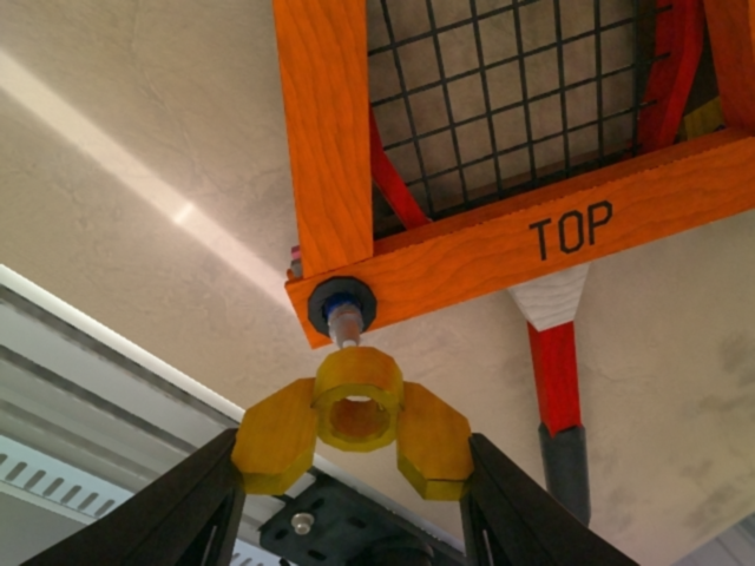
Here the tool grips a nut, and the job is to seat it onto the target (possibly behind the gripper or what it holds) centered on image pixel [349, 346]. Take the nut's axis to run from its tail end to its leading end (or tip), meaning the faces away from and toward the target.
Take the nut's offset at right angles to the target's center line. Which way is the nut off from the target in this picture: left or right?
right
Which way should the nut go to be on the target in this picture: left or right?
left
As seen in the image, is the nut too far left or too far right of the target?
Too far right
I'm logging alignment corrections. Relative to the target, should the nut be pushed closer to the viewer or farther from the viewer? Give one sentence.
It should be pushed farther from the viewer.
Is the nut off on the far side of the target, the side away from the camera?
No
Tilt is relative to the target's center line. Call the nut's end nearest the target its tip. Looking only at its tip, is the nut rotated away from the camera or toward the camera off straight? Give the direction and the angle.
Toward the camera, 2°
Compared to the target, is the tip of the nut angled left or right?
Right.
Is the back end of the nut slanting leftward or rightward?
It slants leftward.
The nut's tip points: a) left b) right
b
